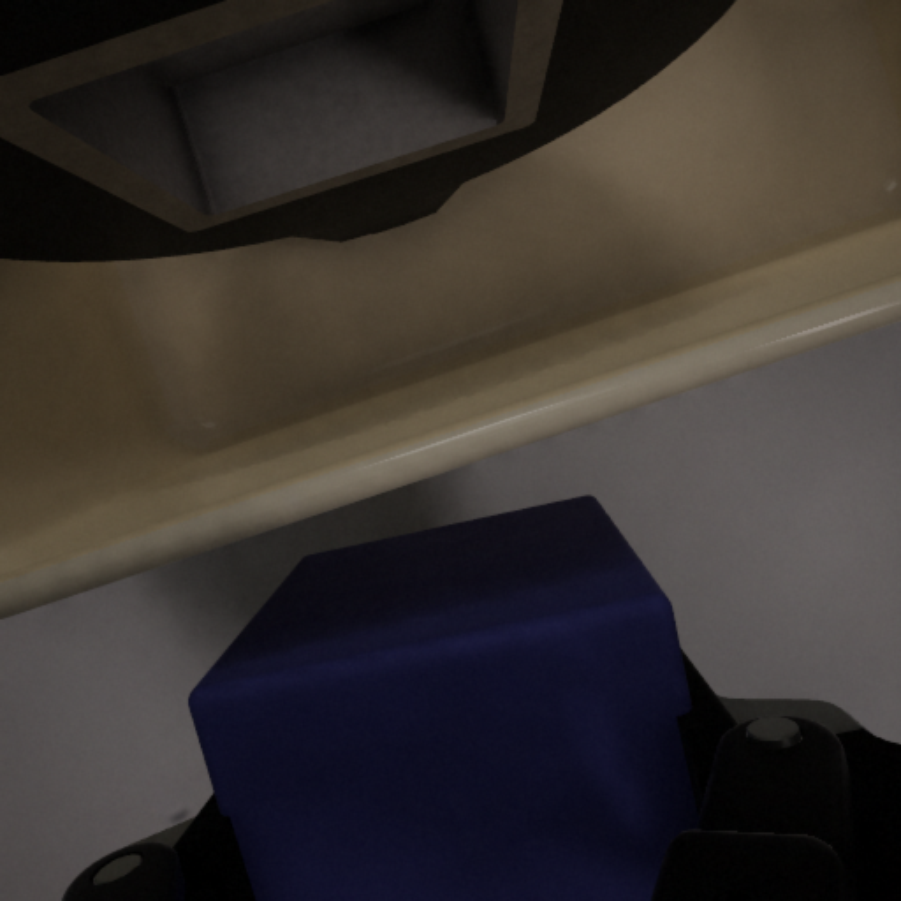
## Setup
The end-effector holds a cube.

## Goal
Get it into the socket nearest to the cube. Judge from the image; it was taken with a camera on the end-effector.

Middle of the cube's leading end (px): (435, 569)
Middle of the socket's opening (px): (322, 116)
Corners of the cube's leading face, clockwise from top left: (300, 554), (594, 491), (672, 595), (179, 695)
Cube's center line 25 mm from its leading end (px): (470, 715)
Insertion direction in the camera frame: [-0.28, -0.96, -0.08]
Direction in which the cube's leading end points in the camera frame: [-0.22, -0.97, -0.13]
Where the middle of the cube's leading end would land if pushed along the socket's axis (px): (297, 113)
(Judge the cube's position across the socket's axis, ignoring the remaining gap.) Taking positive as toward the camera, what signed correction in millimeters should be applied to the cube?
-3.3 mm
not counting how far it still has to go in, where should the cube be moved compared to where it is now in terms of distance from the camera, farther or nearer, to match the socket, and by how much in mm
farther, 3.3 mm
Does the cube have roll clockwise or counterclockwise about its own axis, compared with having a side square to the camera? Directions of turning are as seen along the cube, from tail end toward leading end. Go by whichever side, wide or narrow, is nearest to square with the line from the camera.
Counterclockwise
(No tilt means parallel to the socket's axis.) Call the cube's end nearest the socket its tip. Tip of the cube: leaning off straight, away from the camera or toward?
Toward
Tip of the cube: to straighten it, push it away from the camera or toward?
Away
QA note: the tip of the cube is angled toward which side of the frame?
Right
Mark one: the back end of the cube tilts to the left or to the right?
left
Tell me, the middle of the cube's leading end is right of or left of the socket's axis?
Left
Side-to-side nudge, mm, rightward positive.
3.6 mm
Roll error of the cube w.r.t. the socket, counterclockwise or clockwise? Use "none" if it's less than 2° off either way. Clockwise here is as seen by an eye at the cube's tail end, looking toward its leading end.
none
